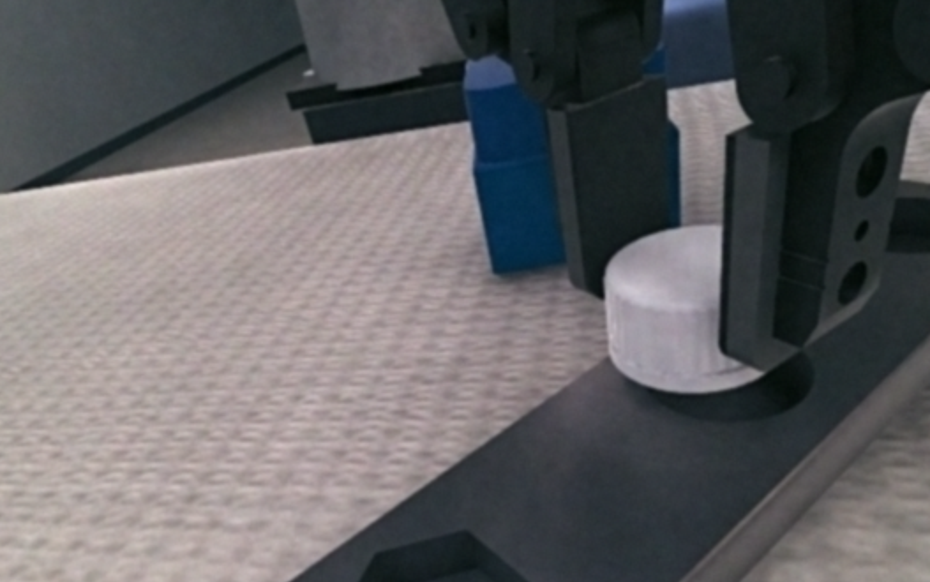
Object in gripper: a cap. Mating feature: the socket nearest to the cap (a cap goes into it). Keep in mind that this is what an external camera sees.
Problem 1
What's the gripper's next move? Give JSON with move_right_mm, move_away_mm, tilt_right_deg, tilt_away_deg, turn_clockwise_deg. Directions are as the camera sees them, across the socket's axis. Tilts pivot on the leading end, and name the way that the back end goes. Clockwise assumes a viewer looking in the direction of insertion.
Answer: {"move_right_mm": 6.1, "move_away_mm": 4.2, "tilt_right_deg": 1, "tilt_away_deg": 0, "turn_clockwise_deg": 0}
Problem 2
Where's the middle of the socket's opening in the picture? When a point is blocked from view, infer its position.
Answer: (724, 370)
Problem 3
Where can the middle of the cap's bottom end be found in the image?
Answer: (693, 343)
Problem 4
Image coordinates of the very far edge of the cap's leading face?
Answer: (695, 301)
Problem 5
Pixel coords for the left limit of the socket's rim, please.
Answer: (642, 369)
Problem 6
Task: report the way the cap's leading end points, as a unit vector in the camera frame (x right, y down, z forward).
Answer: [0.21, 0.79, 0.57]
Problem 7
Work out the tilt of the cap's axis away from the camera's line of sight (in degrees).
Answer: 56 degrees
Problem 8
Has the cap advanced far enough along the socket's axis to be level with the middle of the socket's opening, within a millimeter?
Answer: No
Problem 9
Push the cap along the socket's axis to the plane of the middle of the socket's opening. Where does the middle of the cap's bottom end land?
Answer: (693, 382)
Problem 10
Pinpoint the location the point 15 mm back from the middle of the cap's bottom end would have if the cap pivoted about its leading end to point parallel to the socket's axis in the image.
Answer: (693, 275)
